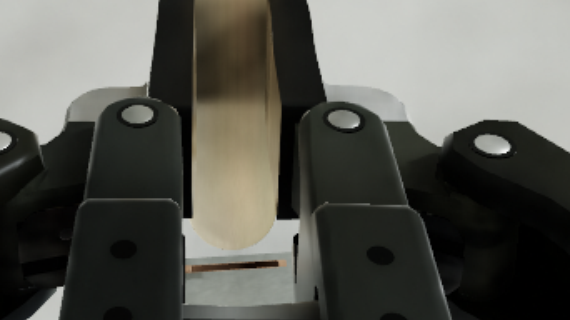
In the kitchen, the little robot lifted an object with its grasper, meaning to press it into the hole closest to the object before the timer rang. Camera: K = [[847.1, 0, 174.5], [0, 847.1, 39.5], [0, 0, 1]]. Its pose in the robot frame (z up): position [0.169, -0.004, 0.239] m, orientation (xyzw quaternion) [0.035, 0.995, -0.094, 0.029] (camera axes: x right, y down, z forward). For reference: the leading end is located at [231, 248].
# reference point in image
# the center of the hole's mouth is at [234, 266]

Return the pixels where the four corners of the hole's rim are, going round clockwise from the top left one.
[190, 265], [278, 260], [279, 266], [190, 272]

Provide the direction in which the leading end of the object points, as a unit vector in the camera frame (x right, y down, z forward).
[0.01, 0.97, 0.26]

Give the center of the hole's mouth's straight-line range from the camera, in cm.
18.4 cm

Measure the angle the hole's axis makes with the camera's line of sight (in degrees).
61

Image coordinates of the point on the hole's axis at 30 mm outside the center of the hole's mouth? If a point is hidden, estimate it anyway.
[224, 131]

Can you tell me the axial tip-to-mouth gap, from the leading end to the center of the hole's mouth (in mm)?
6.8

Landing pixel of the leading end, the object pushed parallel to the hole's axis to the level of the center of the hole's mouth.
[234, 279]

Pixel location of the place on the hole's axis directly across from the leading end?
[232, 236]

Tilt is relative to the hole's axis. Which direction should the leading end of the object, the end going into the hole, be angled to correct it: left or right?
right

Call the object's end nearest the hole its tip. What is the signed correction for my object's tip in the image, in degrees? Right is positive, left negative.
4°

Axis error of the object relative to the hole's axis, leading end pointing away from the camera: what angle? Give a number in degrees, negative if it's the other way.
1

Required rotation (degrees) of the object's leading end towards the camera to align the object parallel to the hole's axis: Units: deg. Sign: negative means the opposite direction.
1

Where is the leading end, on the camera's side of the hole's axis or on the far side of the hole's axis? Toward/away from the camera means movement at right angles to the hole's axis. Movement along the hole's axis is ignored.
camera's side

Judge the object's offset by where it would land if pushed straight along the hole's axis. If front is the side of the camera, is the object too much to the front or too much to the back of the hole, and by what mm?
Too much to the front, 5.2 mm.

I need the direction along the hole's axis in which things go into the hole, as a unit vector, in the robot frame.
[0.00, 0.91, -0.41]

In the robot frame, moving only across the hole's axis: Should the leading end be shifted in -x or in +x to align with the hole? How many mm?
0.3 mm -x

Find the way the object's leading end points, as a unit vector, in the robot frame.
[0.07, 0.90, -0.43]

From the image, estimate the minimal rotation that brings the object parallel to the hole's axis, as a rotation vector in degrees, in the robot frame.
[1, 2, 4]
